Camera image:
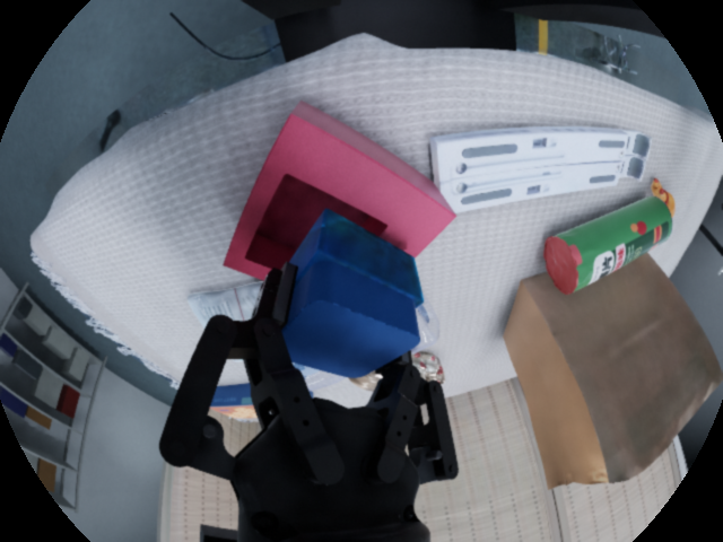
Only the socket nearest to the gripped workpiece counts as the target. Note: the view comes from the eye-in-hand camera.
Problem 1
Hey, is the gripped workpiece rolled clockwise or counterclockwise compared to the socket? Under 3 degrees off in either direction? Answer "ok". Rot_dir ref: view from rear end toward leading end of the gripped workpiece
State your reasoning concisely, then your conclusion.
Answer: Across its leading end, its midline runs from [299, 246] to [383, 286]
Matched to the socket, that would run from [299, 246] to [384, 286]
So it's rolled about 0°
So: ok
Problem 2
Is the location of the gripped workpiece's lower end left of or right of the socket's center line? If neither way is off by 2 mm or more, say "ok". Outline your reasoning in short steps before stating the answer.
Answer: Leading end at [344, 267], socket at [311, 241]
Gap along the axis ≈ 6.8 mm
Pushed straight in, it lands at [343, 260]
Its miss has a component of 31.6 px right
Scale that way ≈ 1.57 px/mm
Offset = 31.6 / 1.57 = 20.1 mm
So: Right
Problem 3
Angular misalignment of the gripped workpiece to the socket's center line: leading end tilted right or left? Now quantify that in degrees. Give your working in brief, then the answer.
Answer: Leading end at [344, 267]
50 mm back along its center line: [341, 335]
If it were straight, that would be at [350, 334]
The difference has a component of 8.5 px left
At about 1.93 px/mm, that's 8.5 / 1.93 = 4.4 mm
Its rear end leans asin(4.4 / 50) = 5° that way, so its leading end points right
So: 5 degrees right
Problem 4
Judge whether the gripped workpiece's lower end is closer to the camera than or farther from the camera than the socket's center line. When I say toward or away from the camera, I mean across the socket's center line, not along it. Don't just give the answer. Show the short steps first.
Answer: Leading end at [344, 267], socket at [311, 241]
Gap along the axis ≈ 6.8 mm
Pushed straight in, it lands at [343, 260]
Its miss has a component of 19.0 px farther from the camera
Scale that way ≈ 1.19 px/mm
Offset = 19.0 / 1.19 = 16.0 mm
So: Farther
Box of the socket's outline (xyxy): [244, 172, 388, 291]
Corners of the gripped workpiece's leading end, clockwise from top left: [325, 207], [415, 257], [357, 309], [279, 276]
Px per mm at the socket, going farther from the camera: 1.3
